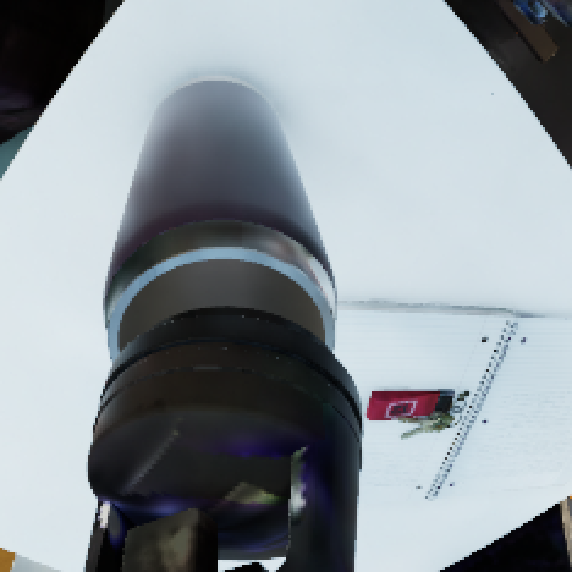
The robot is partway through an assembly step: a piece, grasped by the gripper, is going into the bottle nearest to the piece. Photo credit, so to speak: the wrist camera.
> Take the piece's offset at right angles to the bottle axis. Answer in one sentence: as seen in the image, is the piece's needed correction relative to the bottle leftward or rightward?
Its needed correction is leftward.
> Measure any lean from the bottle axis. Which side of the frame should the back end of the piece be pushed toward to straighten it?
Right
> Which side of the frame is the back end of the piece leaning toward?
Left
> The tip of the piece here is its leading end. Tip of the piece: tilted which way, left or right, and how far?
8° to the right
